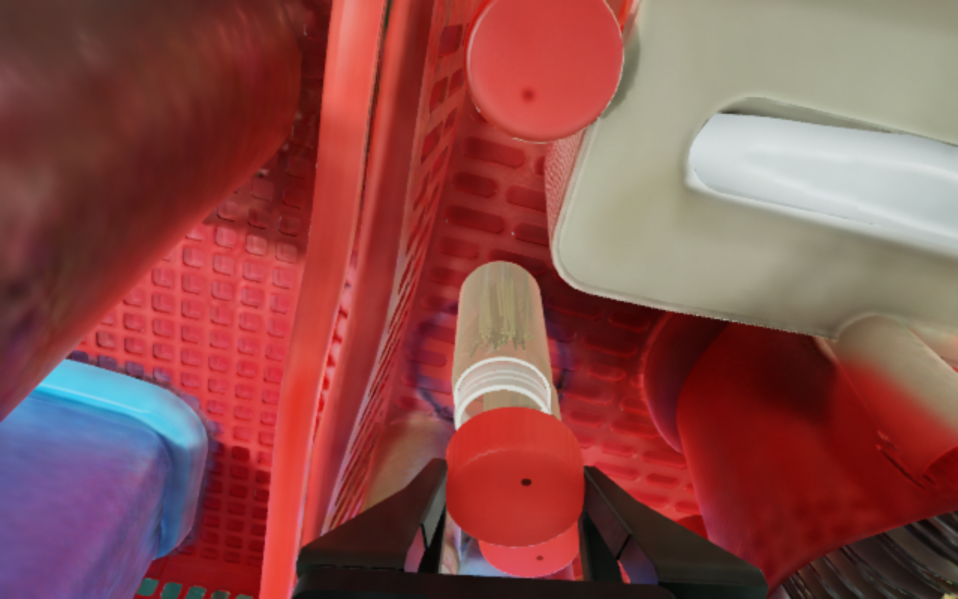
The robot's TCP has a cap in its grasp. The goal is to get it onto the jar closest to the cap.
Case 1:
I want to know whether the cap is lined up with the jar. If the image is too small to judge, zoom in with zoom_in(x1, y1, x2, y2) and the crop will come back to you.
zoom_in(380, 300, 670, 590)
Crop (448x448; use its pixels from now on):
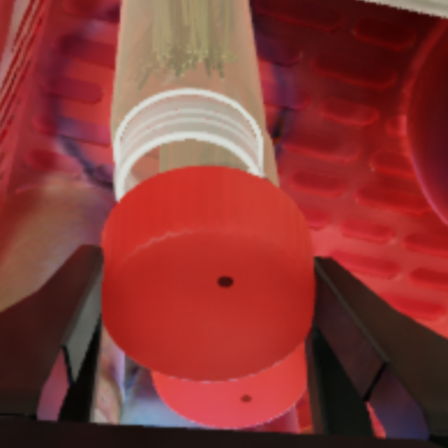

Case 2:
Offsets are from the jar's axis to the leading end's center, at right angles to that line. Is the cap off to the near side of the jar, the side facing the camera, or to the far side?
near

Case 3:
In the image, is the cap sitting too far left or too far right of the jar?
Right

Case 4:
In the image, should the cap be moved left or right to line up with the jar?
Left

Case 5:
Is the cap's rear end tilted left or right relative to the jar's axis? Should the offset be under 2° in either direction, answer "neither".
neither

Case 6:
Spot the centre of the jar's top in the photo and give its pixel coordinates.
(189, 193)

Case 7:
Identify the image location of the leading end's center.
(205, 248)

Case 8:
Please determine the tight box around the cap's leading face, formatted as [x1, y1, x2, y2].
[101, 164, 311, 323]

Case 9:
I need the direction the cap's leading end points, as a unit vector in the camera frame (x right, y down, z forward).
[0.03, -0.48, 0.88]

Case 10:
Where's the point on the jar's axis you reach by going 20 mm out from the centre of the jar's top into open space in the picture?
(190, 254)

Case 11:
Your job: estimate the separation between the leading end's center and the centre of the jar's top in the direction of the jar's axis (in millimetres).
27.5

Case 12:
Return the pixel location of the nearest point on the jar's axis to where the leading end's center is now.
(191, 280)

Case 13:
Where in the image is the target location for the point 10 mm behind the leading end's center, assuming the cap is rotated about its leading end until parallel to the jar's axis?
(207, 284)

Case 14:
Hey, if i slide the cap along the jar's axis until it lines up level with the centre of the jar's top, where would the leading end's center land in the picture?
(202, 163)
